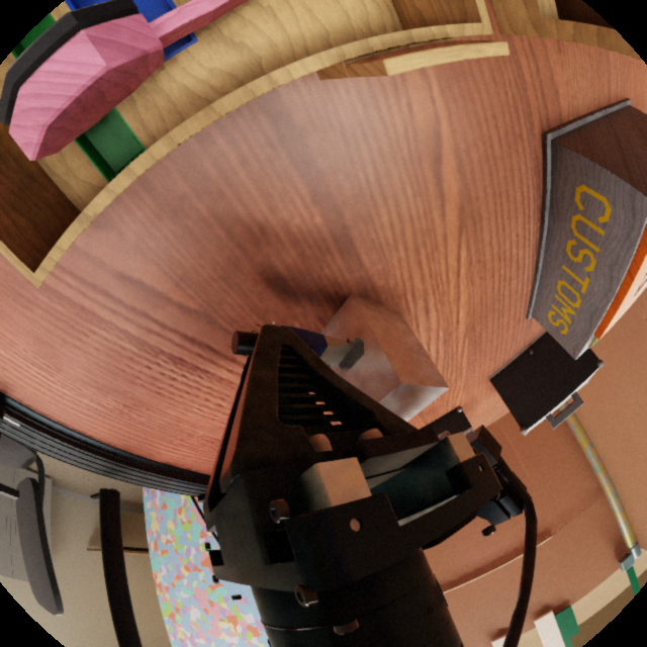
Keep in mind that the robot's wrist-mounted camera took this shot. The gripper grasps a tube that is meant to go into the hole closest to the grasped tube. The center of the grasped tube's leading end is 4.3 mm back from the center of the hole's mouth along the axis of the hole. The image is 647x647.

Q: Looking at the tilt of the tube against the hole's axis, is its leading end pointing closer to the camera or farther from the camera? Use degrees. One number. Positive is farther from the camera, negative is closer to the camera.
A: -3
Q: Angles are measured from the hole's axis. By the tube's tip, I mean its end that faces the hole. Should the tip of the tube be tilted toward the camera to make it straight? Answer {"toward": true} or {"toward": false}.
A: {"toward": false}
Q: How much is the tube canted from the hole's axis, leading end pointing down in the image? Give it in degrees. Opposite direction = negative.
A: -5
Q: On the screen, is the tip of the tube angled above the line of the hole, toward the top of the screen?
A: Yes
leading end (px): (345, 353)
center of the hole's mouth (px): (350, 355)
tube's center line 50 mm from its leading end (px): (262, 345)
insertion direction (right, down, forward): [0.78, 0.21, 0.58]
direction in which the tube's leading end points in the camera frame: [0.83, 0.13, 0.55]
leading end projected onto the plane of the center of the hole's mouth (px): (351, 354)
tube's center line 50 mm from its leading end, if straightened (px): (266, 336)
